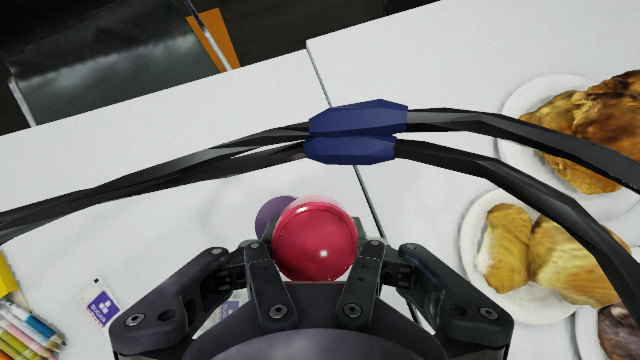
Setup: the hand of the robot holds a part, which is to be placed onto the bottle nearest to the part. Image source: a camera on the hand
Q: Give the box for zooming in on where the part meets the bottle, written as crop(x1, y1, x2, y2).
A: crop(240, 100, 460, 320)
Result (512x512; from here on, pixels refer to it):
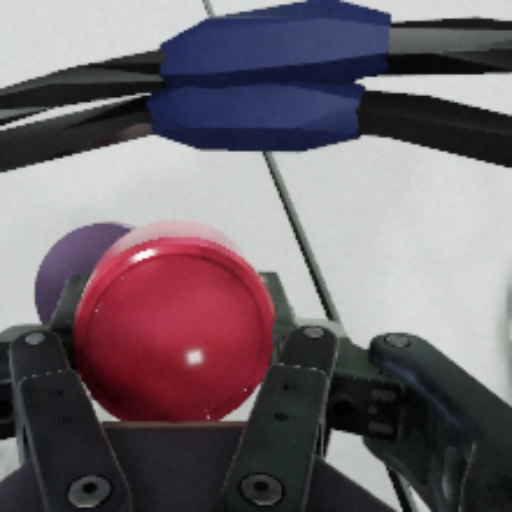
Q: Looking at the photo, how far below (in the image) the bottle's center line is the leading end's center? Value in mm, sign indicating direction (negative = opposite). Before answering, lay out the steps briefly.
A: Leading end at [173, 305], bottle at [101, 289]
Gap along the axis ≈ 14.2 mm
Pushed straight on, it lands at [172, 305]
Its miss has a component of 15.8 px down in the image
Scale that way ≈ 3.24 px/mm
Offset = 15.8 / 3.24 = 4.9 mm
Answer: 4.9
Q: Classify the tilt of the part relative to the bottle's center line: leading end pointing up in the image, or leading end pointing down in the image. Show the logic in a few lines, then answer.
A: Leading end at [173, 305]
20 mm back along its center line: [174, 330]
If it were straight, that would be at [174, 306]
The difference has a component of 24.4 px down in the image
At about 3.95 px/mm, that's 24.4 / 3.95 = 6.2 mm
Its tail end leans asin(6.2 / 20) = 18° that way, so its leading end points up in the image
Answer: Up
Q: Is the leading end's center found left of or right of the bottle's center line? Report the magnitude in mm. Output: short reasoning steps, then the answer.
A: Leading end at [173, 305], bottle at [101, 289]
Gap along the axis ≈ 14.2 mm
Pushed straight on, it lands at [172, 305]
Its miss has a component of 71.3 px right
Scale that way ≈ 3.19 px/mm
Offset = 71.3 / 3.19 = 22.4 mm
Answer: Right, 22.4 mm
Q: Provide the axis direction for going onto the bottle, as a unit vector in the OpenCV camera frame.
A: [-0.04, 0.19, 0.98]
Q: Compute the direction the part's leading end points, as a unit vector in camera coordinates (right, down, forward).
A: [-0.03, -0.13, 0.99]
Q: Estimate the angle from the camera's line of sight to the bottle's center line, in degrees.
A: 6 degrees
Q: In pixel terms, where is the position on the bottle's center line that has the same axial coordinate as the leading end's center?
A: [96, 288]
